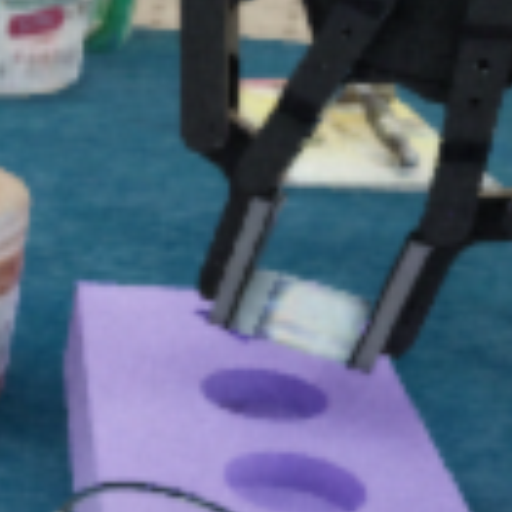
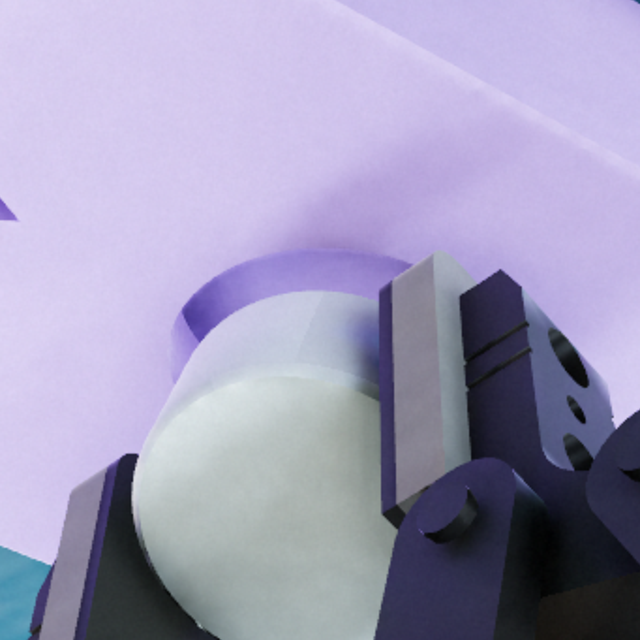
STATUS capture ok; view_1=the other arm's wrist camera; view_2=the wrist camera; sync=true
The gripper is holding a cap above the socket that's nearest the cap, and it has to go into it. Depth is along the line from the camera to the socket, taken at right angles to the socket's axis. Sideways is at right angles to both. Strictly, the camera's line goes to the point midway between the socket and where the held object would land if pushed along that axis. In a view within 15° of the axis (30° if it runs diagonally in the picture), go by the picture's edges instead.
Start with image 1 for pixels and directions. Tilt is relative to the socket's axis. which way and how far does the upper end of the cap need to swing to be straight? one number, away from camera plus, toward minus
-21.3°

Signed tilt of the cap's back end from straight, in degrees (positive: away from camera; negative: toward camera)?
+21.3°

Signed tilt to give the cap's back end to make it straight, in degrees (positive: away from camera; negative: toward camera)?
-21.3°

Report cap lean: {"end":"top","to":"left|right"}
{"end":"top","to":"right"}

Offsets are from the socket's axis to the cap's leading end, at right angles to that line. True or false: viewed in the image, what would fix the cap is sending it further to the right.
False

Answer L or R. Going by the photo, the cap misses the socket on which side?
R

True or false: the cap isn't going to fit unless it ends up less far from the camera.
True

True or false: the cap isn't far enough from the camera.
False

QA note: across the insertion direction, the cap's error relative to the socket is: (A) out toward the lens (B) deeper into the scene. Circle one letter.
B
